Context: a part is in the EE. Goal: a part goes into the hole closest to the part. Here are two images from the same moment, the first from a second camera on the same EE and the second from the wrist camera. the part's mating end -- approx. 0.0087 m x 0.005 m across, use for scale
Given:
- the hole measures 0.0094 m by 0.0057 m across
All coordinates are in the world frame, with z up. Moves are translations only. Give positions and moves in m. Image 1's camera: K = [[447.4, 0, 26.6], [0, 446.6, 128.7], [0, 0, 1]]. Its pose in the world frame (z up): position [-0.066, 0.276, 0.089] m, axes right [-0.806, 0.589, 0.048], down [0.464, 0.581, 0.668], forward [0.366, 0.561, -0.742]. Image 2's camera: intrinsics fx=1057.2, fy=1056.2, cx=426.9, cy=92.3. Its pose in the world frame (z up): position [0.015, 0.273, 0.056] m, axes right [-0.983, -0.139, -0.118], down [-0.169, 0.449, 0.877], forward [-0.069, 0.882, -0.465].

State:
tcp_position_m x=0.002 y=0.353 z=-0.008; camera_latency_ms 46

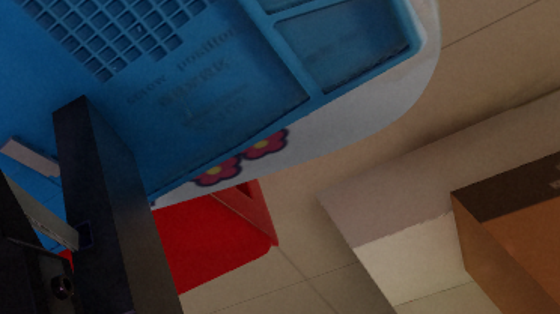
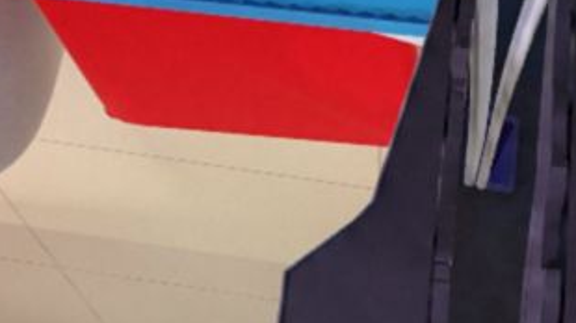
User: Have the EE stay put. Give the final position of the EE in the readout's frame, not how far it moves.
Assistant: x=0.002 y=0.353 z=-0.008

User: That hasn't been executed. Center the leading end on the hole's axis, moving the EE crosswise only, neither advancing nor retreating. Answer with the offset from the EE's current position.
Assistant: x=-0.002 y=0.000 z=-0.004
